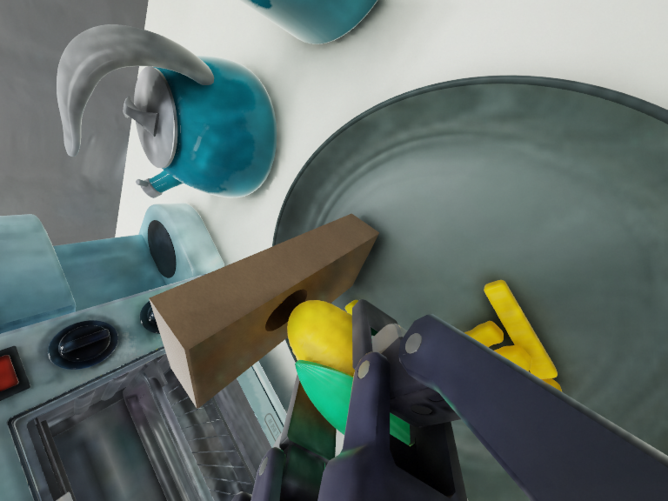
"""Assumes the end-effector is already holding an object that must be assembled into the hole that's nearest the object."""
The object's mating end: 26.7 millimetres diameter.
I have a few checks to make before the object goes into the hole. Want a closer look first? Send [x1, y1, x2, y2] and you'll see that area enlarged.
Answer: [230, 260, 370, 400]
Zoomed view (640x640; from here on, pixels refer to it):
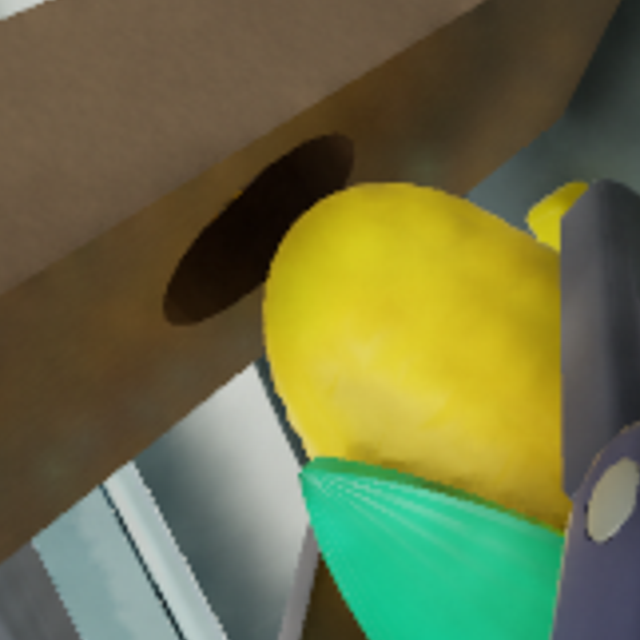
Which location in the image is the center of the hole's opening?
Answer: (264, 229)
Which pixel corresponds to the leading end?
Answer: (302, 221)
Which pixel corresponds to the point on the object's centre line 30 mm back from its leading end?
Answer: (502, 424)
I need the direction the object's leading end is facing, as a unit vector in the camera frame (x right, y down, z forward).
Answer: [-0.73, -0.61, 0.31]
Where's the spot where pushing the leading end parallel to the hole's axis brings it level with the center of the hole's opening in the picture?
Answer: (283, 202)
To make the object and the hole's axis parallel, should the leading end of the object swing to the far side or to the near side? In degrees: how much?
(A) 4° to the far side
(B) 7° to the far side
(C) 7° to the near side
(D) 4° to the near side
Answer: A
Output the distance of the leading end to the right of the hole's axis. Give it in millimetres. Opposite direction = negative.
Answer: 3.4
